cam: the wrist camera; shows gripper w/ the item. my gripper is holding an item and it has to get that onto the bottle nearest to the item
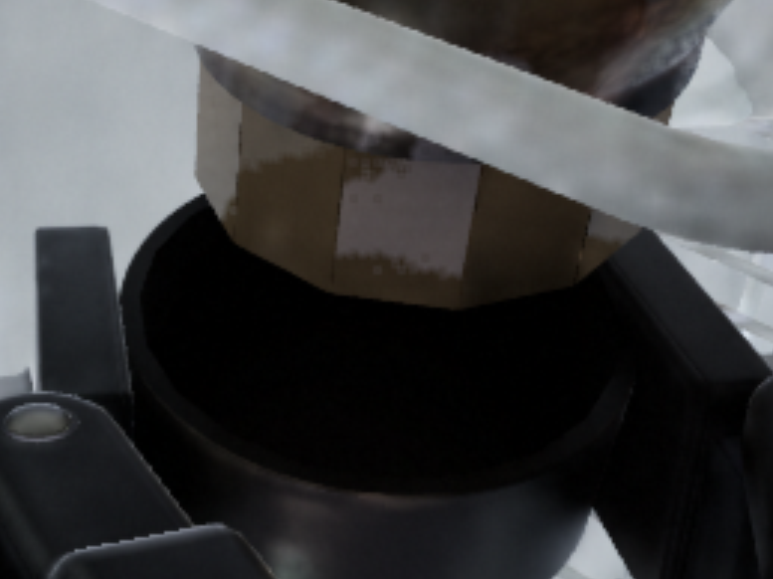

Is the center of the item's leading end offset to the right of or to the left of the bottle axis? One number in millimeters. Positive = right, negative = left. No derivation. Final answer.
-2.1
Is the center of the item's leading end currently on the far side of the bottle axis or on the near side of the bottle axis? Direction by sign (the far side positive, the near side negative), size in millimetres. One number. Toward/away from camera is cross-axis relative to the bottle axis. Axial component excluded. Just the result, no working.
-11.8
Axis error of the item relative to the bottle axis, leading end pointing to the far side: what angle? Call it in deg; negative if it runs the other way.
-2
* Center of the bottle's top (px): [418, 172]
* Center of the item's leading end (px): [374, 310]
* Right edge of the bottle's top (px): [649, 193]
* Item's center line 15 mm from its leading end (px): [352, 435]
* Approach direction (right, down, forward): [-0.05, -0.72, -0.69]
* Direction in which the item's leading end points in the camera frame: [-0.02, -0.69, -0.72]
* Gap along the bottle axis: 6.5 mm
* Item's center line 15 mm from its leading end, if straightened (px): [358, 439]
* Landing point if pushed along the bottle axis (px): [382, 248]
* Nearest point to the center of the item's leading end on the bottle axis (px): [409, 233]
